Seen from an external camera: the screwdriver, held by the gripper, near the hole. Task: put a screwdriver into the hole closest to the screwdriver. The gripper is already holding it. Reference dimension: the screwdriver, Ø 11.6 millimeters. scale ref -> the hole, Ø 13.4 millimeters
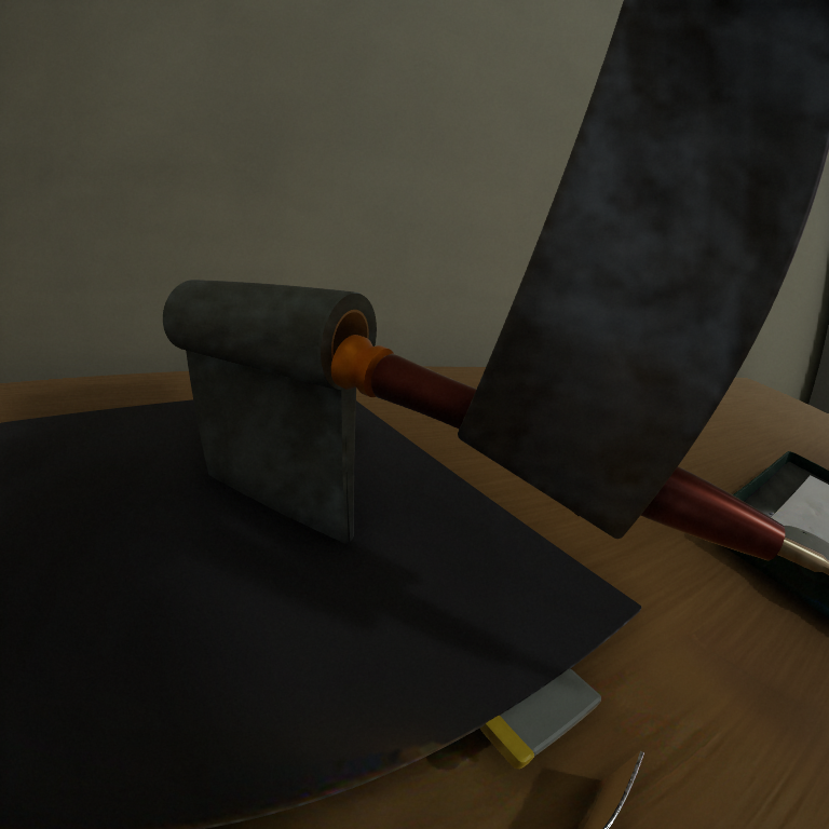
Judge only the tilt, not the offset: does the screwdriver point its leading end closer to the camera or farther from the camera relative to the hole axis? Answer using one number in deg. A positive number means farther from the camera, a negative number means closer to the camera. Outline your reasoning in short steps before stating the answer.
If it were straight, the screwdriver would be seen about 57° from end-on
It's seen about 54° from end-on
Its rear end leans 57 - 54 = 3° closer to the camera, so its leading end points farther from the camera
=> 3
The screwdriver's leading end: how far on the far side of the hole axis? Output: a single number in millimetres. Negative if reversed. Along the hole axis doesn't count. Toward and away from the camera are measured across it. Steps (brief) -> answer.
Leading end at [347, 360], hole at [351, 342]
Gap along the axis ≈ 2.3 mm
Pushed straight in, it lands at [339, 358]
Its miss has a component of 8.4 px closer to the camera
Scale that way ≈ 2.51 px/mm
Offset = 8.4 / 2.51 = 3.3 mm
=> -3.3
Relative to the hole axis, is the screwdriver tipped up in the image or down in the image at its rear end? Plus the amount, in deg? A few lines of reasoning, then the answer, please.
Leading end at [347, 360]
50 mm back along its center line: [578, 455]
If it were straight, that would be at [590, 417]
The difference has a component of 37.8 px down in the image
At about 5.84 px/mm, that's 37.8 / 5.84 = 6.5 mm
Its rear end leans asin(6.5 / 50) = 7° that way, so its leading end points up in the image
=> down, 7°
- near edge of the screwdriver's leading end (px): [330, 357]
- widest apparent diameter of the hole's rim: 60 px
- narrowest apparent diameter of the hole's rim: 33 px
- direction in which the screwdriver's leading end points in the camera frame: [-0.83, -0.37, 0.42]
